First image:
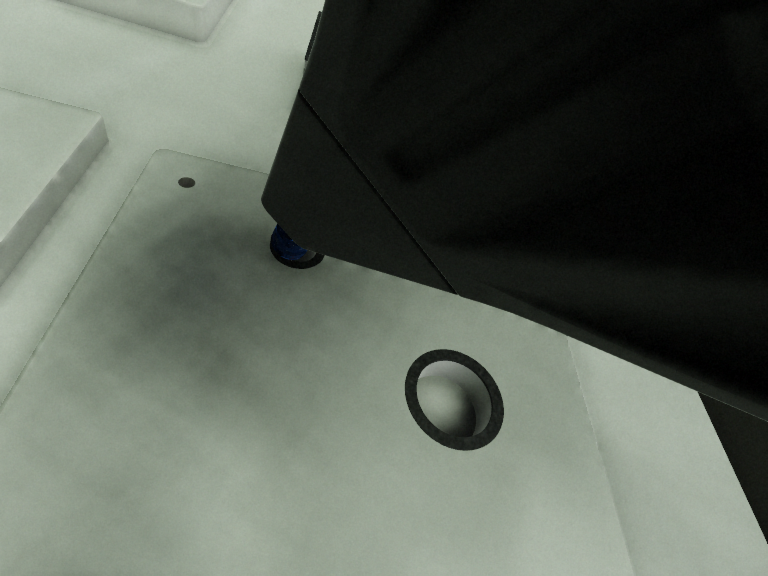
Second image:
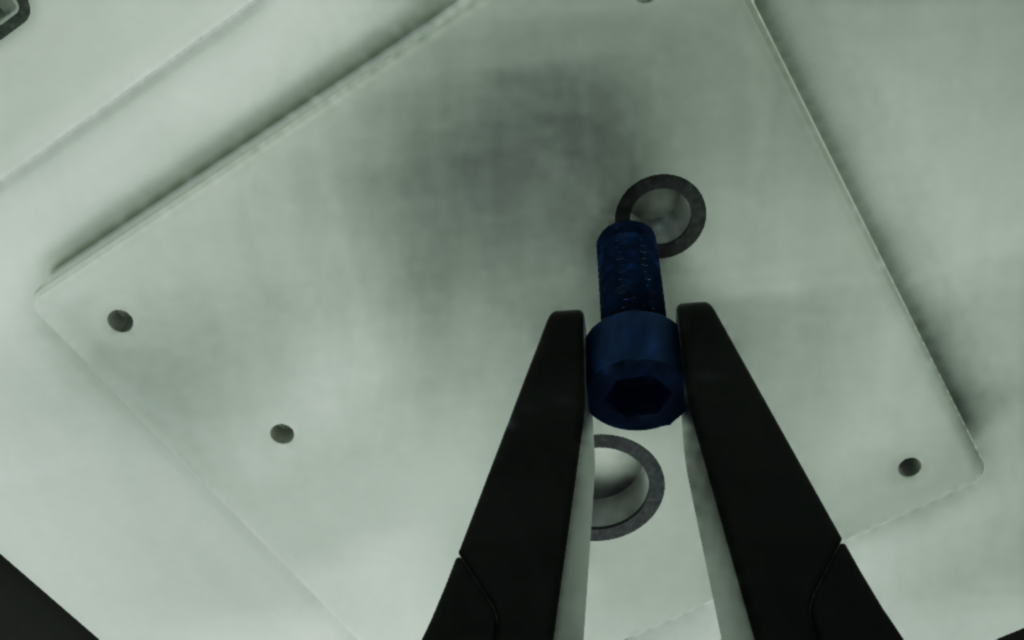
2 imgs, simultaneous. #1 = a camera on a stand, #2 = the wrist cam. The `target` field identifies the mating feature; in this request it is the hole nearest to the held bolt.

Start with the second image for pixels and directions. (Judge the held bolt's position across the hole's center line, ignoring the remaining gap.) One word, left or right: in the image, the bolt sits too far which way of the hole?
left

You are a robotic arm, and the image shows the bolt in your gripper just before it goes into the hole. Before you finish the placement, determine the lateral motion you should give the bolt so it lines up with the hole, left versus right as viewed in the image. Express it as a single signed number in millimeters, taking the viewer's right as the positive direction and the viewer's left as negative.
+5.6 mm

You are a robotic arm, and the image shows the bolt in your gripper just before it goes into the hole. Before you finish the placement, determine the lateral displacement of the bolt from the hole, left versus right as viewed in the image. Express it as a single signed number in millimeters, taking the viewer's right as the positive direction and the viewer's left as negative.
-5.6 mm

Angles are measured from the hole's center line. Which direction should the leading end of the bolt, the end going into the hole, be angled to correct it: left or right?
left

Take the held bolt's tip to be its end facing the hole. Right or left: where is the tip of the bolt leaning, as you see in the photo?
right

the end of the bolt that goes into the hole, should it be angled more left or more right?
left

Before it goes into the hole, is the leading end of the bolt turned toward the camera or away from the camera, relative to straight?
toward

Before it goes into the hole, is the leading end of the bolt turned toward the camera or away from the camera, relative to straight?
toward

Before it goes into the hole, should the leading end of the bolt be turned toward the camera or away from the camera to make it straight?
away
